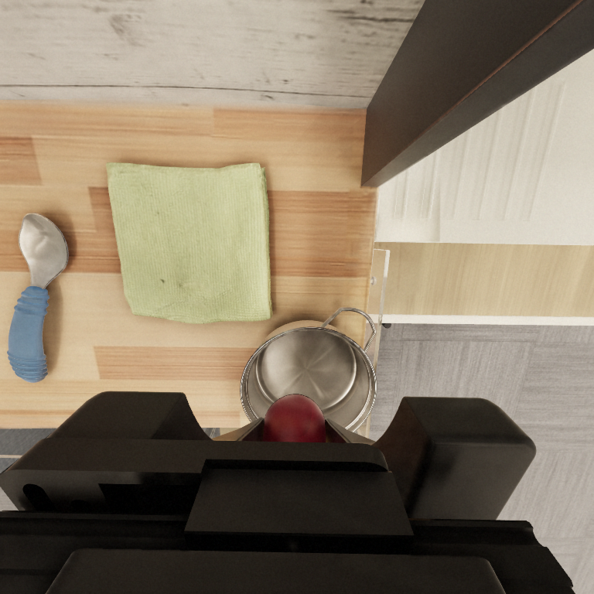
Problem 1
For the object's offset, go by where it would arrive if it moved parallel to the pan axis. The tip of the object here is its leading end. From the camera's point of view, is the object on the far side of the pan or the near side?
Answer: The far side

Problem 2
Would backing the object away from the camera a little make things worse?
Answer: Yes

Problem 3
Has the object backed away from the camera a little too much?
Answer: Yes

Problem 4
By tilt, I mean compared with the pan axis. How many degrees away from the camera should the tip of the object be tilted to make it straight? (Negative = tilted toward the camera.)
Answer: -13.2°

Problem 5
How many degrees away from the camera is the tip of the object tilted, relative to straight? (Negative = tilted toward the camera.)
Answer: 13.2°

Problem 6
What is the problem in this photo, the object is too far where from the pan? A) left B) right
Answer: A

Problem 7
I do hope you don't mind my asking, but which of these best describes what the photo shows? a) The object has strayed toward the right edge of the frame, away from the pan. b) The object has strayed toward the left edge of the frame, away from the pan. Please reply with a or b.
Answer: b

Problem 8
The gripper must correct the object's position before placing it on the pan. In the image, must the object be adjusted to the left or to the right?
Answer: To the right
